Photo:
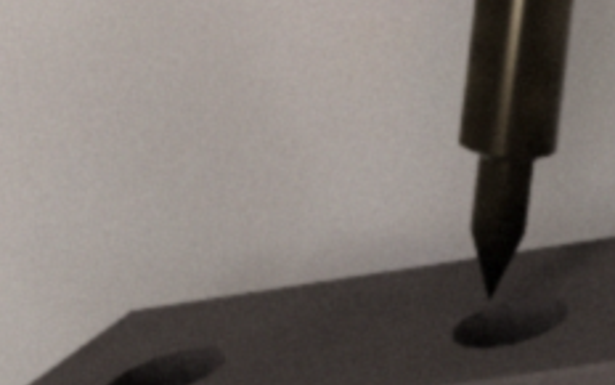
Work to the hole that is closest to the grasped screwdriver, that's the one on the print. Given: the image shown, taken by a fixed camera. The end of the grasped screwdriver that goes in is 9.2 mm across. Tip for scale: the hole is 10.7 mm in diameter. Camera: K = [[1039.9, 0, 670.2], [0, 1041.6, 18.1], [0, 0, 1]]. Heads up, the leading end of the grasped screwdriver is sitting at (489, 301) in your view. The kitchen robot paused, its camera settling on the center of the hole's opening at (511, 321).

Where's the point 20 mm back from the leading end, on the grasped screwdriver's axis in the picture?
(513, 92)

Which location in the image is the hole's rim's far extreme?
(507, 301)

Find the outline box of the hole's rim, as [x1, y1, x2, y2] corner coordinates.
[452, 297, 569, 348]

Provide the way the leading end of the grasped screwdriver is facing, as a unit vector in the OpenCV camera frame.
[-0.13, 0.99, 0.09]

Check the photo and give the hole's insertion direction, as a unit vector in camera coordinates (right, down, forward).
[0.16, 0.98, 0.11]

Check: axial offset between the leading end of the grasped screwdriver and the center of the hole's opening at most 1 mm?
yes

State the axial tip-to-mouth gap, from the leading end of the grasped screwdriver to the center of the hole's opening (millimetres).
0 mm

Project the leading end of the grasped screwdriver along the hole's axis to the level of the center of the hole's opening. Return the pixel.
(490, 306)

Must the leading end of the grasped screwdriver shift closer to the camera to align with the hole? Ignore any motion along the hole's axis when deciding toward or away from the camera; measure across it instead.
yes

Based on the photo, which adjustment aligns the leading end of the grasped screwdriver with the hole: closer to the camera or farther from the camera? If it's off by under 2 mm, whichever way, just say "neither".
closer

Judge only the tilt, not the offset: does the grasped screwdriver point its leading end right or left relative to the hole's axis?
left

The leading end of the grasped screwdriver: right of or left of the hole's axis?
left

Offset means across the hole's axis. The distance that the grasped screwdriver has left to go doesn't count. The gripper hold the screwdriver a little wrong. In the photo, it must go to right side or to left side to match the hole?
Right side
